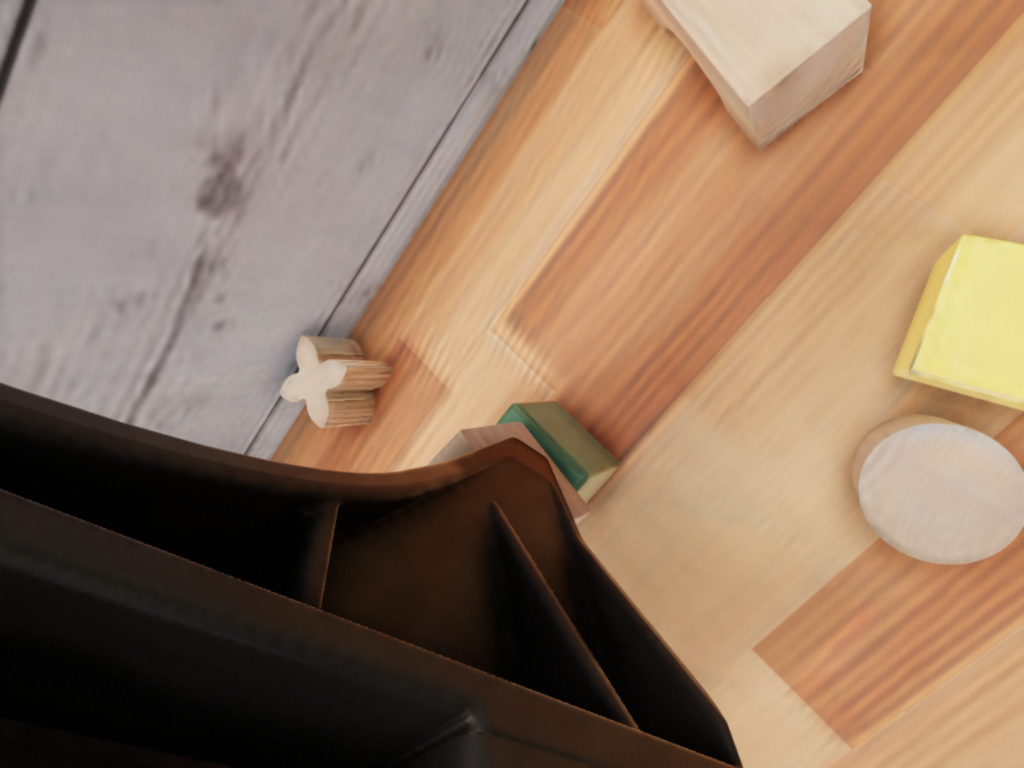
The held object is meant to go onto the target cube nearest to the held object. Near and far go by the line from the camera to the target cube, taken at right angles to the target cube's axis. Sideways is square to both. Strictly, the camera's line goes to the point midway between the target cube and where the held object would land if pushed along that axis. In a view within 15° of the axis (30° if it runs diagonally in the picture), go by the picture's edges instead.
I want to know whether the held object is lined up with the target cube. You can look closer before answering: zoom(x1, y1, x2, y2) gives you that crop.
zoom(320, 330, 680, 690)
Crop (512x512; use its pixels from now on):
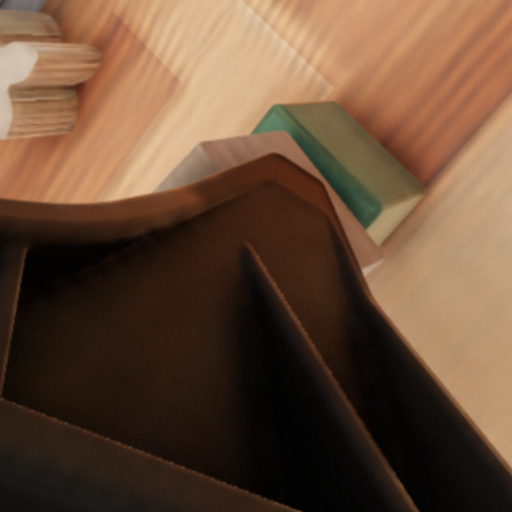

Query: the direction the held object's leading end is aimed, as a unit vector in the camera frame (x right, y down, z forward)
[0.48, -0.01, 0.88]

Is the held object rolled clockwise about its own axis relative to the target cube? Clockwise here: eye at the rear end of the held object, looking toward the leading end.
yes

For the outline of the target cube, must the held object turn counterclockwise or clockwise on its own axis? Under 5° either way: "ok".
counterclockwise

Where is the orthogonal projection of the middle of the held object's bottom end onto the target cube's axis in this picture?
[268, 211]

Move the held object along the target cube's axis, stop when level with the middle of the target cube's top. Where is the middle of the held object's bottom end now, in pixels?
[294, 235]

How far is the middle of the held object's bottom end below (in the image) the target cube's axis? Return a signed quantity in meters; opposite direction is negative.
0.0059

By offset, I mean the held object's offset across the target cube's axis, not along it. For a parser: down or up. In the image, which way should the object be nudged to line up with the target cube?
up

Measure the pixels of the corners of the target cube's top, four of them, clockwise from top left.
[273, 100], [383, 209], [291, 314], [191, 204]

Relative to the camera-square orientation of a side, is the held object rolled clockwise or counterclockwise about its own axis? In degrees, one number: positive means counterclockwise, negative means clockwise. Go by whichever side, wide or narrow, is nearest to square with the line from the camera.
18.7

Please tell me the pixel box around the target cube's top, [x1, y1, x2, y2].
[191, 100, 383, 314]

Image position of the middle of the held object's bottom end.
[281, 241]

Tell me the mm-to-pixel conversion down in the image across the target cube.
5.3

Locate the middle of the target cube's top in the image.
[282, 207]
